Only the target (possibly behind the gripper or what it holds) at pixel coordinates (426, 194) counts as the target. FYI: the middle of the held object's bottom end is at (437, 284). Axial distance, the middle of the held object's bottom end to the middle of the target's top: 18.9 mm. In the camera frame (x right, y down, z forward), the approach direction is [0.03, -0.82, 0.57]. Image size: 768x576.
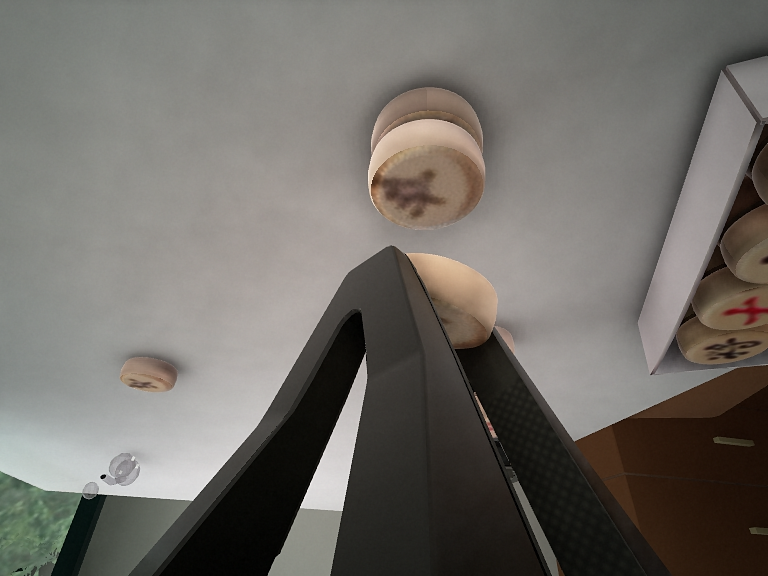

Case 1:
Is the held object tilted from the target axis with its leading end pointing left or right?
Right

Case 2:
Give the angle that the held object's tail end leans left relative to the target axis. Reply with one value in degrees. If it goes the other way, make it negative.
17

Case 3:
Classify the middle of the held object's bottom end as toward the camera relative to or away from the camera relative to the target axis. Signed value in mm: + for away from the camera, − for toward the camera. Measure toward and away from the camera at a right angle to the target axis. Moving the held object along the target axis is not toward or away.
8.5

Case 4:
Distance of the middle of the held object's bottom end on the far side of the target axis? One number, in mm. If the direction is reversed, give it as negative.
8.5

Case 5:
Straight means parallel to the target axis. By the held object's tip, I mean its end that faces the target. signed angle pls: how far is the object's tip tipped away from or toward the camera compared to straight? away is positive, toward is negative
-7°

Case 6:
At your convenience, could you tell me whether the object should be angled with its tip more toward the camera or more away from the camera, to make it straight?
Away
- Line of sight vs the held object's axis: 62°
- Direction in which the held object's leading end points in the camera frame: [0.30, -0.86, 0.42]
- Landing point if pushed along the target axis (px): (433, 220)
